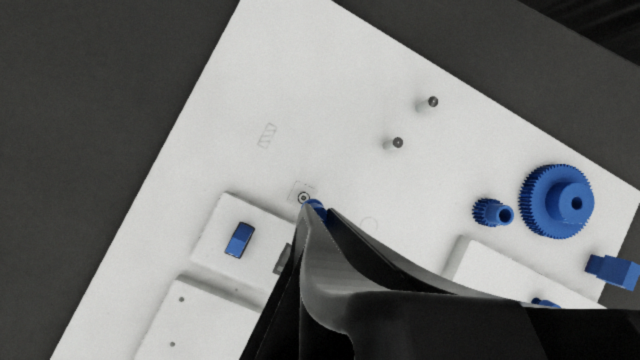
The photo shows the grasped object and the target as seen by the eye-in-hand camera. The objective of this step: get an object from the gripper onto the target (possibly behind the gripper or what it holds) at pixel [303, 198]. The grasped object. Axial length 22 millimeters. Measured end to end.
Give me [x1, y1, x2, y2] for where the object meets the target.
[260, 140, 360, 240]
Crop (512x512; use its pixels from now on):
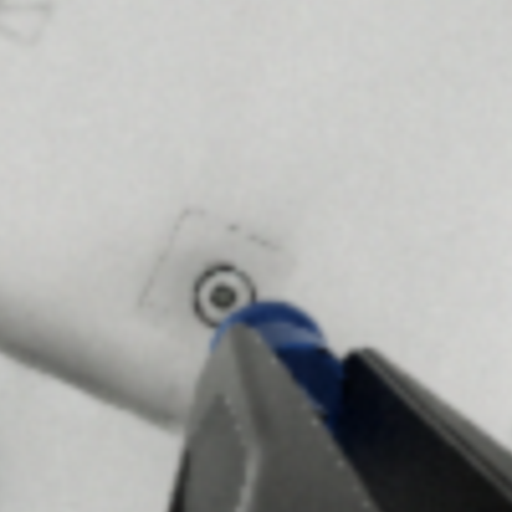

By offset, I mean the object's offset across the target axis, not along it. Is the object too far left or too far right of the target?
right

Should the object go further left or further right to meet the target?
left

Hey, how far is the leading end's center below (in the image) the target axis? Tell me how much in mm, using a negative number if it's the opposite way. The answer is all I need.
+5

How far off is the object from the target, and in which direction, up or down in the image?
5 mm down
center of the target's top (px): (224, 298)
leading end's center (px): (265, 355)
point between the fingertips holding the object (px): (282, 357)
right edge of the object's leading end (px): (323, 352)
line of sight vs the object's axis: 23°

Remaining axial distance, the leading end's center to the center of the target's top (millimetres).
Unclear when looking along the axis: about 1 to 18 mm. A side view would settle it.
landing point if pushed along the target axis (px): (252, 339)
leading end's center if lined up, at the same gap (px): (234, 310)
